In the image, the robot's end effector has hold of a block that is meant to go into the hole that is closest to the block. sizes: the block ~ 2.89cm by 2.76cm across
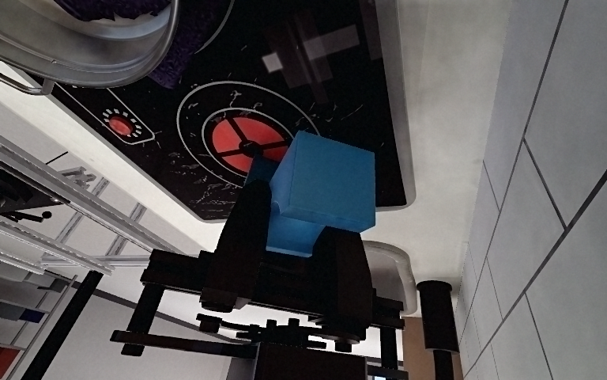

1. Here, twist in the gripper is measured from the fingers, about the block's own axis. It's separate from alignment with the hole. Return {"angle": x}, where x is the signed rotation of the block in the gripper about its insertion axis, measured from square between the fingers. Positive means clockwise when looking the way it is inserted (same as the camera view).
{"angle": -3.2}

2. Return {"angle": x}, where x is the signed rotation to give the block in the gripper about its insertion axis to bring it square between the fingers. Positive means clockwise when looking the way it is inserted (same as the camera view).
{"angle": 3.2}

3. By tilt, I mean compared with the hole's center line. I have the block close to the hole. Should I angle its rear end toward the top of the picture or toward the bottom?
Top

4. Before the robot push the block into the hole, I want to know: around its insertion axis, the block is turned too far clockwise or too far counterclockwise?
Too far counterclockwise

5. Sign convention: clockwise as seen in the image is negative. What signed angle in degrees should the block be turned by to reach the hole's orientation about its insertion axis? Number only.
-5.2

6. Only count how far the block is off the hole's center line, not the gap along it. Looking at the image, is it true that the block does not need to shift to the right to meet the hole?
Yes

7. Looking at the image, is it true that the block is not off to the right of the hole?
No

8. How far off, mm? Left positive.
-1 mm

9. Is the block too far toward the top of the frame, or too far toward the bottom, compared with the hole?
Too far toward the top

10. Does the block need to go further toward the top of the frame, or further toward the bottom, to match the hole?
Further toward the bottom
